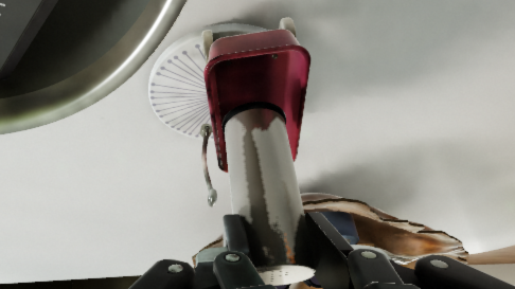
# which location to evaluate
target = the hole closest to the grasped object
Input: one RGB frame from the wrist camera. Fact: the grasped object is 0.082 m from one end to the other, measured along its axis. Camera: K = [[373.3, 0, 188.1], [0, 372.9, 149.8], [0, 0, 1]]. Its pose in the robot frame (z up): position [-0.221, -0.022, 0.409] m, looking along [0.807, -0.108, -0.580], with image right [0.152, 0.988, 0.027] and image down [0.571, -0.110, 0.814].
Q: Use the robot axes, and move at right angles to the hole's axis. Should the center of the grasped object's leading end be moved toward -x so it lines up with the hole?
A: no
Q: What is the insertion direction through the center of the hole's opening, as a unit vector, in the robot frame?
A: [0.00, 0.00, -1.00]
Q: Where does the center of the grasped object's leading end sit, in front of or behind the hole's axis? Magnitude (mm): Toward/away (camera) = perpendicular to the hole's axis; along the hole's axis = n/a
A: in front, 5.8 mm
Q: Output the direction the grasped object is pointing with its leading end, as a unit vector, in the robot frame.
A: [-0.02, 0.01, -1.00]
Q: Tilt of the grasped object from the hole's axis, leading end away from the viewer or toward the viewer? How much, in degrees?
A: toward, 1°
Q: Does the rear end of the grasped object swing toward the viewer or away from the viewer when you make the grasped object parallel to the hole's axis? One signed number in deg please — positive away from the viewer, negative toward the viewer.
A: -1
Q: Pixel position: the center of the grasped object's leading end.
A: (253, 121)
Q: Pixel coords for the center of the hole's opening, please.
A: (257, 123)
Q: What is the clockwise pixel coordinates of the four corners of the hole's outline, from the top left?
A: (207, 62), (308, 48), (292, 165), (223, 172)
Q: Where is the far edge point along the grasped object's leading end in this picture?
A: (256, 139)
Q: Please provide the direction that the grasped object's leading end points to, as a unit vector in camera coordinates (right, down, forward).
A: [-0.02, -0.83, 0.56]
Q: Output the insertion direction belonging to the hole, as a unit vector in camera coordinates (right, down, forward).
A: [-0.03, -0.81, 0.58]
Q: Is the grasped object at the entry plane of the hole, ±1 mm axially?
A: no
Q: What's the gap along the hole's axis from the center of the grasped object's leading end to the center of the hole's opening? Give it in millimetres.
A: 3.3 mm
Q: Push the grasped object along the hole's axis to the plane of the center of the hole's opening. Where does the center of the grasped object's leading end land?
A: (252, 117)
